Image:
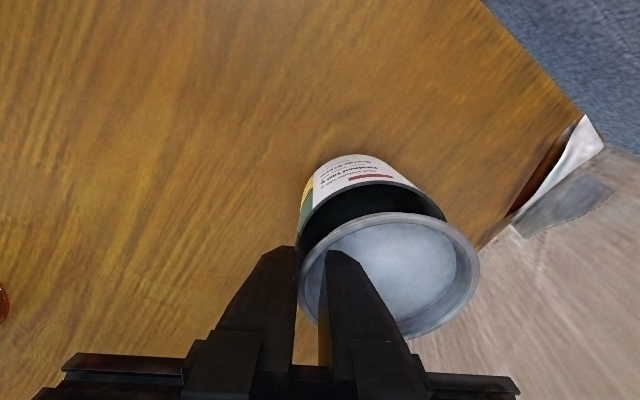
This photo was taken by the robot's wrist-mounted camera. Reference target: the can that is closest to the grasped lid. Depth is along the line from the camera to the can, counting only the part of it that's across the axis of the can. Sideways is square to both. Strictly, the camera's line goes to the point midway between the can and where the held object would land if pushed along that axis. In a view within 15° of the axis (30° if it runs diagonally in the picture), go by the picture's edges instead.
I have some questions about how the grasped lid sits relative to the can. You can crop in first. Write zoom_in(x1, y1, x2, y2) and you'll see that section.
zoom_in(260, 120, 540, 400)
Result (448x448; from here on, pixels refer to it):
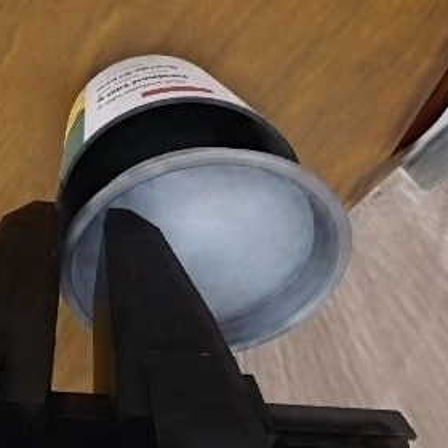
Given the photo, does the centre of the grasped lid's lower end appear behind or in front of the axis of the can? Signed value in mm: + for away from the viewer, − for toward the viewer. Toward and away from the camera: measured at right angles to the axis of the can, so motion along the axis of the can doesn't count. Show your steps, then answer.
Leading end at (193, 247), can at (179, 216)
Gap along the axis ≈ 6.5 mm
Pushed straight in, it lands at (187, 231)
Its miss has a component of 17.1 px away from the viewer
Scale that way ≈ 3.17 px/mm
Offset = 17.1 / 3.17 = 5.4 mm
So: 5.4
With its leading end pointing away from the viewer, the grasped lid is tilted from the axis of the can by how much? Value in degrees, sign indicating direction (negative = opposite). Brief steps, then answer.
Leading end at (193, 247)
10 mm back along its center line: (203, 280)
If it were straight, that would be at (204, 275)
The difference has a component of 4.2 px away from the viewer
At about 3.46 px/mm, that's 4.2 / 3.46 = 1.2 mm
Its back end leans asin(1.2 / 10) = 7° that way, so its leading end points toward the viewer
So: -7
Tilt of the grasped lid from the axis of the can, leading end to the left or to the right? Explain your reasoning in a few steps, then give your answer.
Leading end at (193, 247)
10 mm back along its center line: (203, 280)
If it were straight, that would be at (204, 275)
The difference has a component of 2.3 px to the left
At about 4.45 px/mm, that's 2.3 / 4.45 = 0.5 mm
Its back end leans asin(0.5 / 10) = 3° that way, so its leading end points to the right
So: Right
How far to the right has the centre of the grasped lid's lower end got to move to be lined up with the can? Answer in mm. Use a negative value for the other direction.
-0.4
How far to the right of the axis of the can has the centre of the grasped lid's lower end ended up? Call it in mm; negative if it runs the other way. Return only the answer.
0.4
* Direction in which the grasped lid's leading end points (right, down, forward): [-0.02, -0.48, 0.88]
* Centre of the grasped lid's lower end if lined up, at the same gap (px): (185, 231)
